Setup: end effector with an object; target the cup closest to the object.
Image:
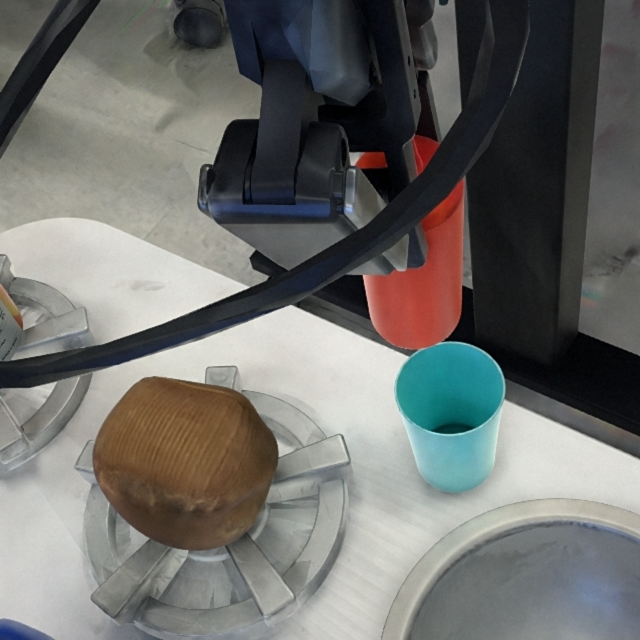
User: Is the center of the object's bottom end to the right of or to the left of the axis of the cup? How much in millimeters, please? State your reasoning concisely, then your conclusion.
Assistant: Bottom at x=415, y=309, cup at x=449, y=387
Gap along the axis ≈ 75.3 mm
Pushed straight in, it lands at x=427, y=409
Its miss has a component of 23.9 px to the left
Scale that way ≈ 2.29 px/mm
Offset = 23.9 / 2.29 = 10.4 mm
So: 10.4 mm left
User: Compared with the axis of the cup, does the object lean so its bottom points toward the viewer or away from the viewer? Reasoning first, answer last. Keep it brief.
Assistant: If it were straight, the object would be seen about 36° from end-on
It's seen about 27° from end-on
Its back end leans 36 - 27 = 9° toward the viewer, so its bottom points away from the viewer
So: Away
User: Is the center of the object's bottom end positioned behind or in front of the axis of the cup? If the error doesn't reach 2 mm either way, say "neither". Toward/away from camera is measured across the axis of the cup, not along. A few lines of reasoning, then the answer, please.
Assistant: Bottom at x=415, y=309, cup at x=449, y=387
Gap along the axis ≈ 75.3 mm
Pushed straight in, it lands at x=427, y=409
Its miss has a component of 20.4 px toward the viewer
Scale that way ≈ 1.96 px/mm
Offset = 20.4 / 1.96 = 10.4 mm
So: In front
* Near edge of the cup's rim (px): x=454, y=433
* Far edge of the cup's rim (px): x=444, y=343
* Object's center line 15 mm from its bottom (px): x=413, y=290
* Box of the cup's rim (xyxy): [396, 343, 503, 433]
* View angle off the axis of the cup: 31°
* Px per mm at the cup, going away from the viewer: 1.9
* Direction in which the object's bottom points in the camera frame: [0.12, 0.44, 0.89]
